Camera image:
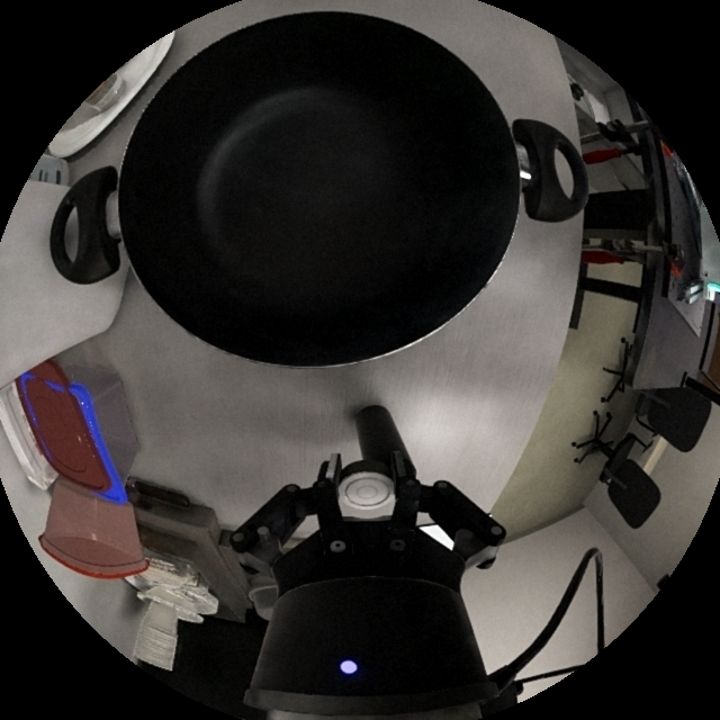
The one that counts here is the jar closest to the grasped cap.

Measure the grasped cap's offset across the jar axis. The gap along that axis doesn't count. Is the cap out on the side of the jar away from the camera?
No

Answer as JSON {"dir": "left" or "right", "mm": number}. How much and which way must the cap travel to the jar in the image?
{"dir": "right", "mm": 19.2}

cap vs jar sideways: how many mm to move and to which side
19.2 mm, right

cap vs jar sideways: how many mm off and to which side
19.2 mm, left

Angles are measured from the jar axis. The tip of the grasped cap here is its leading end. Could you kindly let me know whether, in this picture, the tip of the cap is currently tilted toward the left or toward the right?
The tip is tilted toward the right.

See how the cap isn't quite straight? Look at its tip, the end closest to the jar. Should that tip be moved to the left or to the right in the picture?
Left

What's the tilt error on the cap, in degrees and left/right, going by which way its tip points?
7° right
